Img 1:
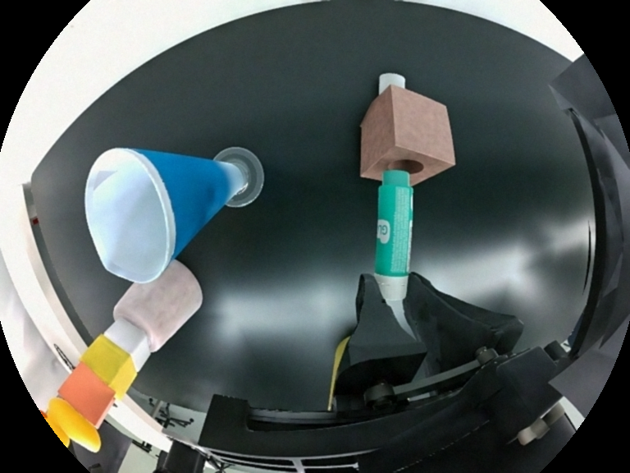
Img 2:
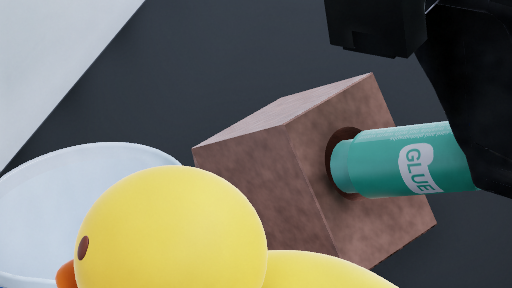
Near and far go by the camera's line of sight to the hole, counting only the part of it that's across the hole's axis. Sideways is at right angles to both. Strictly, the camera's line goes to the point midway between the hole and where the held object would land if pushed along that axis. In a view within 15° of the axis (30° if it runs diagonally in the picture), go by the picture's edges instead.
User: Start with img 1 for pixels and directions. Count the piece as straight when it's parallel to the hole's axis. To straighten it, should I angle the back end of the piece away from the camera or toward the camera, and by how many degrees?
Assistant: Toward the camera, 7.6 degrees

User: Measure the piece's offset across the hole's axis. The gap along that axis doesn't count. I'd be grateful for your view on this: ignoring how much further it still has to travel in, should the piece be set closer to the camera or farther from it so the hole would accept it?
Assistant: farther

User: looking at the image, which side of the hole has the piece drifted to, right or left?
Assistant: left

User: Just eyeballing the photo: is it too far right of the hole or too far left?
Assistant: It's too far left.
